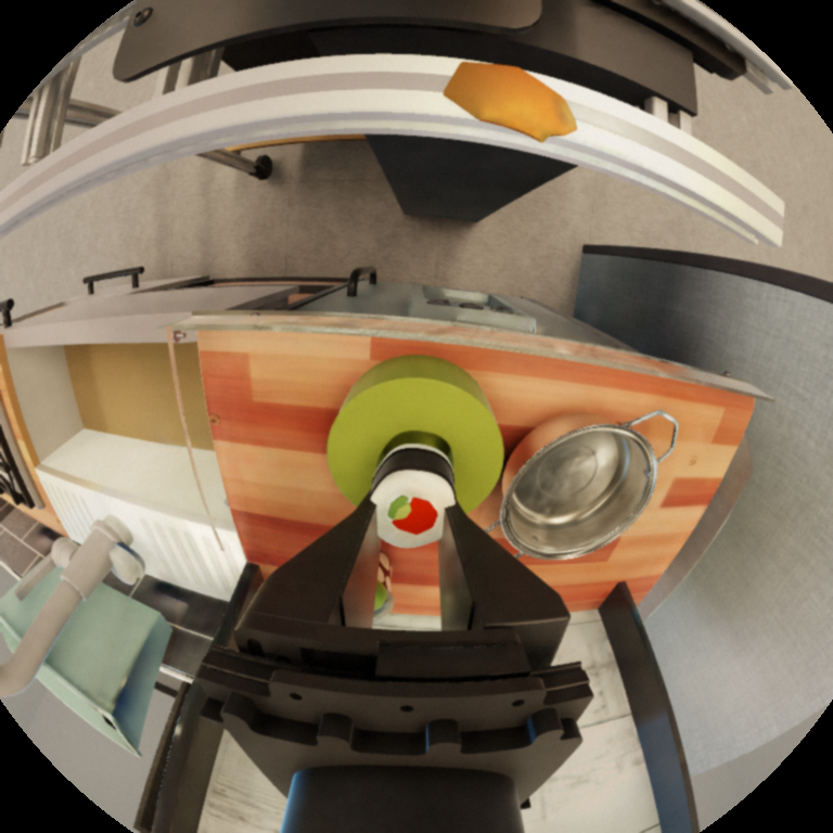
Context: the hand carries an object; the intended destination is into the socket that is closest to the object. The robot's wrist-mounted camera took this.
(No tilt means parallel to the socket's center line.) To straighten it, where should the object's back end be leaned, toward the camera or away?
It should be leaned away from the camera.
